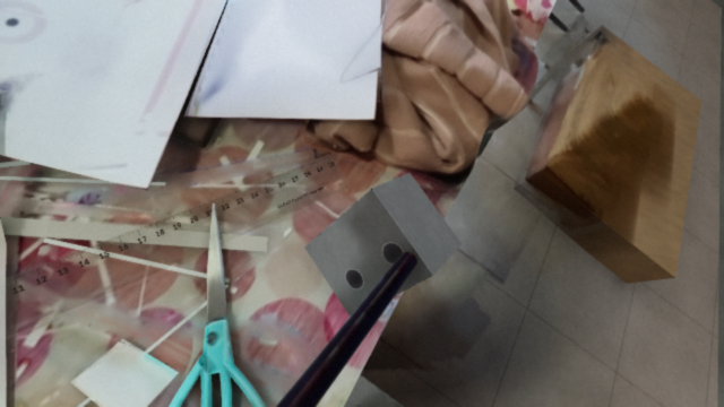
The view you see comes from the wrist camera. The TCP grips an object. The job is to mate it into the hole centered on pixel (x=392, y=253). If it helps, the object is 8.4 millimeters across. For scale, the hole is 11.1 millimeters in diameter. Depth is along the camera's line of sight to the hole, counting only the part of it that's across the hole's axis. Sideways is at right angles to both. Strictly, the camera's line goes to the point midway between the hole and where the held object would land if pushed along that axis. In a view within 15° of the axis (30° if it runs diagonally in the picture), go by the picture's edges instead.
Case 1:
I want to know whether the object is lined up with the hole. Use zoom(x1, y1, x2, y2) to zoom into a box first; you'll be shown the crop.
zoom(350, 200, 470, 320)
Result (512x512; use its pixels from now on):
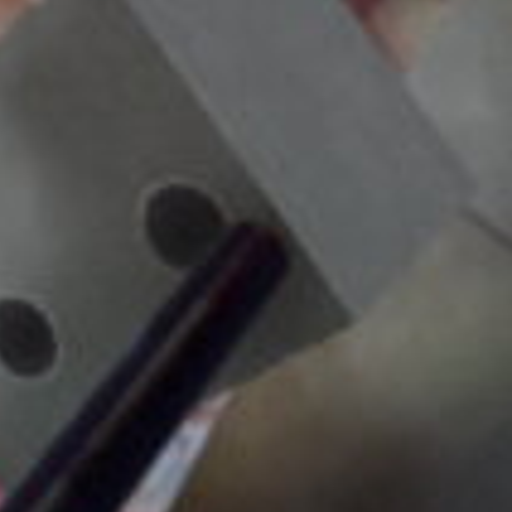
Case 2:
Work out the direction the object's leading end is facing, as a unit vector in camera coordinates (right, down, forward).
[0.48, -0.35, 0.80]
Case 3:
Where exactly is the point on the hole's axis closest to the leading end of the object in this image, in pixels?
[164, 245]
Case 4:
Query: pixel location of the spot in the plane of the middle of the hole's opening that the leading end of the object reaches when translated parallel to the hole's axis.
[273, 237]
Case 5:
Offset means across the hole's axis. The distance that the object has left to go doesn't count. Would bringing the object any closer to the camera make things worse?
Yes
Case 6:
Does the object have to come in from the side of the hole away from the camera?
No
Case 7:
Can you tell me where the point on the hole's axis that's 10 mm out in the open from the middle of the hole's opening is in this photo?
[141, 263]
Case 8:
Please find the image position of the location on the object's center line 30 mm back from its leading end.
[130, 416]
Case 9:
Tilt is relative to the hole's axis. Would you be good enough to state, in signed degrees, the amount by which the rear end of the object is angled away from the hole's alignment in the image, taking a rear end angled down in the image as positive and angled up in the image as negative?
+7°
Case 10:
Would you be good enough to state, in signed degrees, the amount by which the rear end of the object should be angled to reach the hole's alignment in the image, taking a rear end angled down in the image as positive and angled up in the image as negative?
-7°
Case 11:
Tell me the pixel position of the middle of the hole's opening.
[185, 229]
